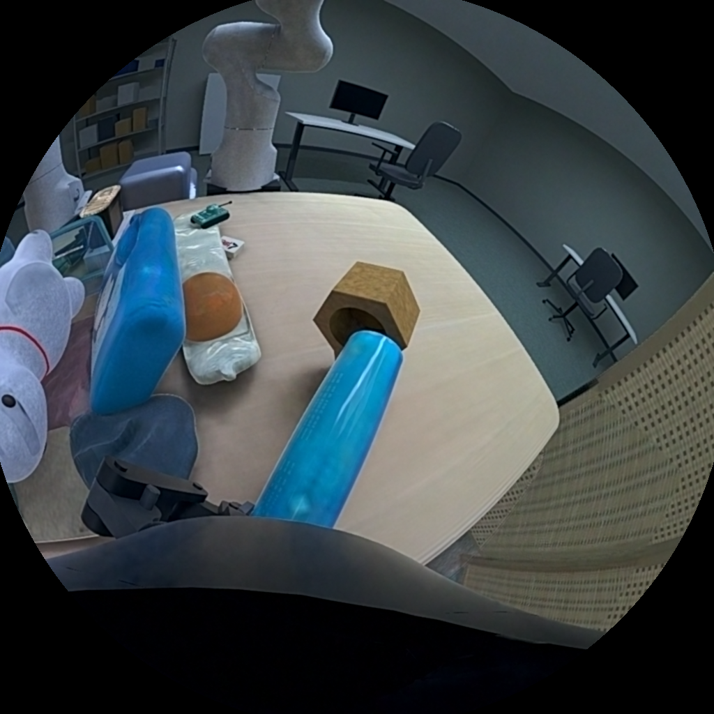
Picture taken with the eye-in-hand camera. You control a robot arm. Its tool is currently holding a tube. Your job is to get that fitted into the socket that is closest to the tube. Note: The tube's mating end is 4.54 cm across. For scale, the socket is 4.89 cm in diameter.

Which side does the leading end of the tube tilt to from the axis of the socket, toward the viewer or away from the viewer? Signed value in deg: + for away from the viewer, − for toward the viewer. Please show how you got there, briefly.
If it were straight, the tube would be seen about 49° from end-on
It's seen about 56° from end-on
Its back end leans 56 - 49 = 7° away from the viewer, so its leading end points toward the viewer
Answer: -7

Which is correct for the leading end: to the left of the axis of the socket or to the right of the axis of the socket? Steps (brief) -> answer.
Leading end at (376, 350), socket at (357, 332)
Gap along the axis ≈ 9.4 mm
Pushed straight in, it lands at (380, 342)
Its miss has a component of 24.4 px to the right
Scale that way ≈ 1.29 px/mm
Offset = 24.4 / 1.29 = 18.9 mm
Answer: right
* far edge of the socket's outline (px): (349, 350)
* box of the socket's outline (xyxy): [329, 307, 387, 355]
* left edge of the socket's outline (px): (329, 318)
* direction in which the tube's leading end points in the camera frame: [0.40, -0.76, 0.52]
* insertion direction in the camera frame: [0.38, -0.70, 0.61]
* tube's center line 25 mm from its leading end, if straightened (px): (364, 375)
